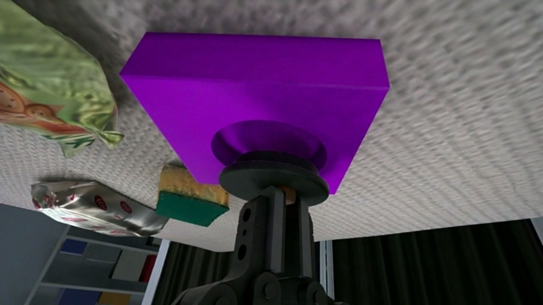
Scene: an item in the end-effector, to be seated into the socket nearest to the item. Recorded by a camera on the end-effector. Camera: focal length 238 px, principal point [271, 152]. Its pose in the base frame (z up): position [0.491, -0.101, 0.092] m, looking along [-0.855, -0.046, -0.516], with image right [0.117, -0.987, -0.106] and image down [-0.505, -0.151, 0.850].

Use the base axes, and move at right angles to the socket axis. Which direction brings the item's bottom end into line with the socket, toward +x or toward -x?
+x
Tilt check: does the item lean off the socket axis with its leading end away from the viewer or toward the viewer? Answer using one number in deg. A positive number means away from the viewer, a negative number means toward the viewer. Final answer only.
-3
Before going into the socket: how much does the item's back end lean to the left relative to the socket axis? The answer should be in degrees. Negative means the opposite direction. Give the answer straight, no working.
1
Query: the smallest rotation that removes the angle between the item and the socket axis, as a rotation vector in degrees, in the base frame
[1, 3, 0]
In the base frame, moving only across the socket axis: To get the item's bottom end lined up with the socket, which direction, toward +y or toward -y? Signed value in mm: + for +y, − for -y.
5.3
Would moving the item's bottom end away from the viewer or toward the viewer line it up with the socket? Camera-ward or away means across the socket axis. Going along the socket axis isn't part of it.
Toward
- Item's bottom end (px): [275, 170]
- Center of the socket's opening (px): [268, 156]
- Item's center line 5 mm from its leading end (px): [274, 179]
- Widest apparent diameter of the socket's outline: 117 px
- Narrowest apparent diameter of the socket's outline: 59 px
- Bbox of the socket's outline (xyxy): [211, 119, 326, 180]
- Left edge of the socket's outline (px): [211, 149]
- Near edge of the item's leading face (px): [278, 150]
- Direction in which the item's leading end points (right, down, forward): [0.13, -0.88, 0.46]
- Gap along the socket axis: 4.2 mm
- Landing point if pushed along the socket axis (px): [276, 164]
